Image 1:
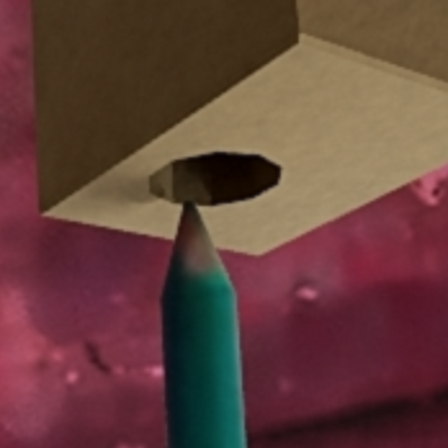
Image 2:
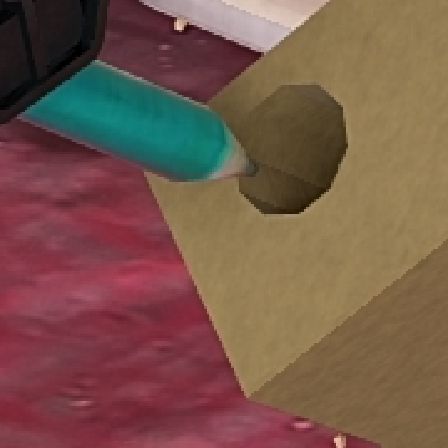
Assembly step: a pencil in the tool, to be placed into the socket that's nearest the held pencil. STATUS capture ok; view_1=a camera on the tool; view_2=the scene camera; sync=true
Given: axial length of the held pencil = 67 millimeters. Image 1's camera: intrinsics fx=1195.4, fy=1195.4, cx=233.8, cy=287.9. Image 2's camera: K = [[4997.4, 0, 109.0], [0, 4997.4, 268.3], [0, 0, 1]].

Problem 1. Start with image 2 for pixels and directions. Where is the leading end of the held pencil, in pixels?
(254, 170)
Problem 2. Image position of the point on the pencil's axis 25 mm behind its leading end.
(75, 97)
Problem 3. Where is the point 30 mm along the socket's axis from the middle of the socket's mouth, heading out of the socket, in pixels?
(79, 62)
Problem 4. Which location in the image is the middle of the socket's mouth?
(290, 149)
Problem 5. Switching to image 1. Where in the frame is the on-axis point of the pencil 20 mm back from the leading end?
(200, 416)
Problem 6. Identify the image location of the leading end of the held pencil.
(189, 202)
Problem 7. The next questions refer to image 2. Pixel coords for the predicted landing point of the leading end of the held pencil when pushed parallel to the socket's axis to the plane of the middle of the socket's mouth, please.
(259, 173)
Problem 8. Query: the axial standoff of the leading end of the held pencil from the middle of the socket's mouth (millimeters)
0.8 mm
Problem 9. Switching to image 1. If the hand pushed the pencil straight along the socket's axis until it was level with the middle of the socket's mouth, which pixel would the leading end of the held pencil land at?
(189, 194)
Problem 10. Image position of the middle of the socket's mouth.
(214, 180)
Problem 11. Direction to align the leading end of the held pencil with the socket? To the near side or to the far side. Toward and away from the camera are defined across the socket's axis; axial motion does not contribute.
Near side
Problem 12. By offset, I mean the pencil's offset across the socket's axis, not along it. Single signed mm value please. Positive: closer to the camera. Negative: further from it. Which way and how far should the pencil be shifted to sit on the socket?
2.9
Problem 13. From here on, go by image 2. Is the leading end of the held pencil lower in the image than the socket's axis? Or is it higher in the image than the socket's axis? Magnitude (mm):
Lower, 3.0 mm
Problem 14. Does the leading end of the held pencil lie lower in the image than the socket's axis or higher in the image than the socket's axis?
Lower
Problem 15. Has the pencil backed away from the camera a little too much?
Yes
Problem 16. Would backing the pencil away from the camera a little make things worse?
Yes
